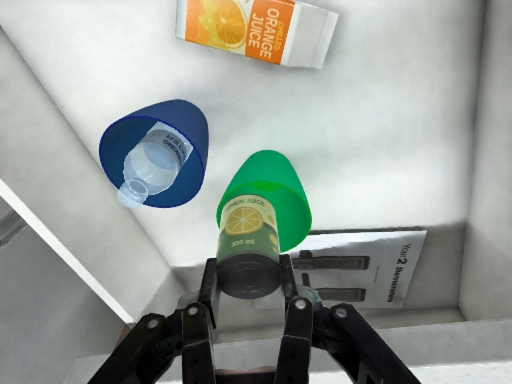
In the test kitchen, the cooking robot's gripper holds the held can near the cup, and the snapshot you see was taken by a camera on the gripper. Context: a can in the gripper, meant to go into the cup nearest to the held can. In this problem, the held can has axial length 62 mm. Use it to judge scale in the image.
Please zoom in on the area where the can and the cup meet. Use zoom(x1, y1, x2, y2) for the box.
zoom(120, 100, 370, 350)
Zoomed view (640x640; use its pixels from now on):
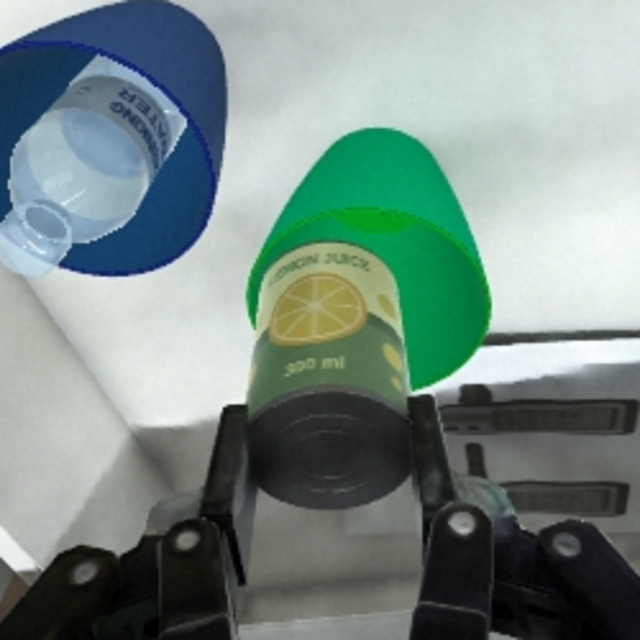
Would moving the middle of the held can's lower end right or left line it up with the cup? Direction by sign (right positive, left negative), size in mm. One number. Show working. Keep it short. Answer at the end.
Leading end at (328, 294), cup at (367, 311)
Gap along the axis ≈ 3.1 mm
Pushed straight in, it lands at (329, 288)
Its miss has a component of 40.1 px left
Scale that way ≈ 3.17 px/mm
Offset = 40.1 / 3.17 = 12.6 mm
=> 12.6
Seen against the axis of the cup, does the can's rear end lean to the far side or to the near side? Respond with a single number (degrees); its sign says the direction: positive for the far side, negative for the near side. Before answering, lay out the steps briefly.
Leading end at (328, 294)
50 mm back along its center line: (329, 417)
If it were straight, that would be at (309, 419)
The difference has a component of 3.6 px to the near side
At about 2.65 px/mm, that's 3.6 / 2.65 = 1.4 mm
Its rear end leans asin(1.4 / 50) = 2° that way, so its leading end points to the far side
=> -2
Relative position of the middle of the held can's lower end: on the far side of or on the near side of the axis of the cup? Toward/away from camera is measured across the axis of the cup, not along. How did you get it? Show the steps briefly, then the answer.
Leading end at (328, 294), cup at (367, 311)
Gap along the axis ≈ 3.1 mm
Pushed straight in, it lands at (329, 288)
Its miss has a component of 18.3 px to the near side
Scale that way ≈ 2.43 px/mm
Offset = 18.3 / 2.43 = 7.5 mm
=> Near side
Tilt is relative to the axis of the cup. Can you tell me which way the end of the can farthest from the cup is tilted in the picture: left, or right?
Right
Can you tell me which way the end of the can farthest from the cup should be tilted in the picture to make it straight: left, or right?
Left
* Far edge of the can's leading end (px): (323, 345)
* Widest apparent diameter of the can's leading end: 136 px
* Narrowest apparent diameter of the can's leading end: 107 px
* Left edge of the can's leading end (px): (260, 290)
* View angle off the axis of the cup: 41°
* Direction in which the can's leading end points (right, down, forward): [-0.02, -0.56, 0.83]
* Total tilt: 6°
